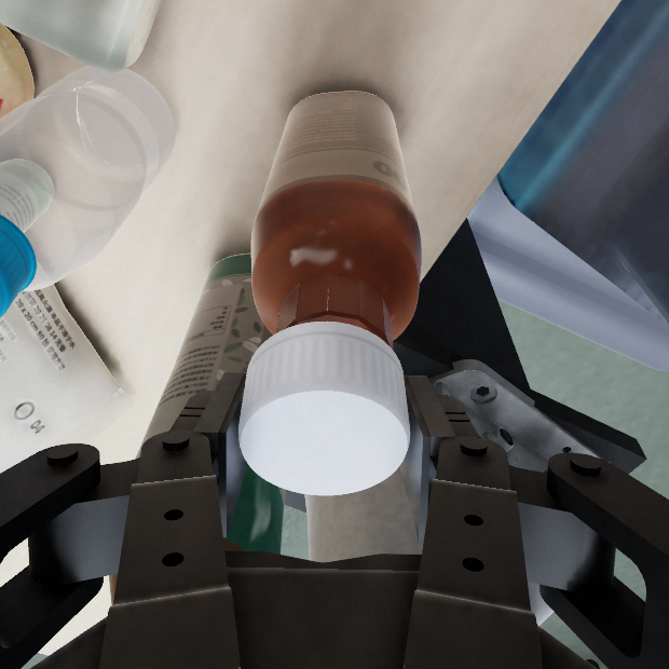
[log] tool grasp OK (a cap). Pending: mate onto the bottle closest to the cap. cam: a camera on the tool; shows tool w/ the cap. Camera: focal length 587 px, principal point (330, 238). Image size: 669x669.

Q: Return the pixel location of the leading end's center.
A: (325, 376)
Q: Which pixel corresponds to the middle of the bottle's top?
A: (332, 360)
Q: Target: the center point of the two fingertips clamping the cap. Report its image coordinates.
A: (324, 419)
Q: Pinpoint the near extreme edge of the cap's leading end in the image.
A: (327, 318)
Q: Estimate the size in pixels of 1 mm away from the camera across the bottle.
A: 2.9
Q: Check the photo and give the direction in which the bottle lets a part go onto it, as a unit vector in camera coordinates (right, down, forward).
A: [0.03, -0.50, 0.87]
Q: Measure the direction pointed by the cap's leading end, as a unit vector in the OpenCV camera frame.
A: [0.01, -0.56, 0.83]
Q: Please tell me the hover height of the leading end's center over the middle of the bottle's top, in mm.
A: 10.3 mm
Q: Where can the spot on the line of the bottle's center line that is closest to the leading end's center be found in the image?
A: (331, 387)
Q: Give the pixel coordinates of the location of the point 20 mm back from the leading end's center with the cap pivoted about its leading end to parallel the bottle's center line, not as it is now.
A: (321, 439)
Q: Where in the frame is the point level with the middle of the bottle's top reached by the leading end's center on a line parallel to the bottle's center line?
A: (326, 348)
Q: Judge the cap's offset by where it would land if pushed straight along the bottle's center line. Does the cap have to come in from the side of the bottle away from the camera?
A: No
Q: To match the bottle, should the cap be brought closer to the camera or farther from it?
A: Farther
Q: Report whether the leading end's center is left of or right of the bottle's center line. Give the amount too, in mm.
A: left, 1.6 mm
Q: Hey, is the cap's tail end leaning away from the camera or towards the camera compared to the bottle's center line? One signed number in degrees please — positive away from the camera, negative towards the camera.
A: +4
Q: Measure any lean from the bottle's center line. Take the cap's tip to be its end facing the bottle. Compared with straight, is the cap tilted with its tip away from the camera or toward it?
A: It's tilted with its tip toward the camera.
